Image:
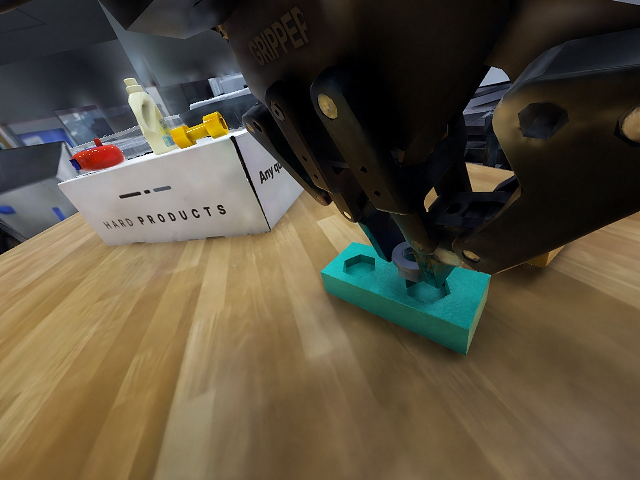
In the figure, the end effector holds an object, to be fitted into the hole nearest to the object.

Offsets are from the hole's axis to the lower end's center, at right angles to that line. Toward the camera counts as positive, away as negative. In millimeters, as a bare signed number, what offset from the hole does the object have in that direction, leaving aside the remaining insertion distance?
-5.2
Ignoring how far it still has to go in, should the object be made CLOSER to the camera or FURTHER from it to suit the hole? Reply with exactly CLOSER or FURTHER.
CLOSER
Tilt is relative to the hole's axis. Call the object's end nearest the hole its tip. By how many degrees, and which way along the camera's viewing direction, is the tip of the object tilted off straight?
4° away from the camera
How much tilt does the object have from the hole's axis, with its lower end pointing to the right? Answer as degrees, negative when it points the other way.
-2
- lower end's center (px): (414, 269)
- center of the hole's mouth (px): (426, 286)
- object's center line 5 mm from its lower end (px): (414, 263)
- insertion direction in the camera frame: [0.24, 0.83, 0.50]
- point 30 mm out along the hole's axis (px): (426, 242)
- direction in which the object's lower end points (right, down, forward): [0.23, 0.79, 0.57]
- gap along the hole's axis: 7.8 mm
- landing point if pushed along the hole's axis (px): (415, 279)
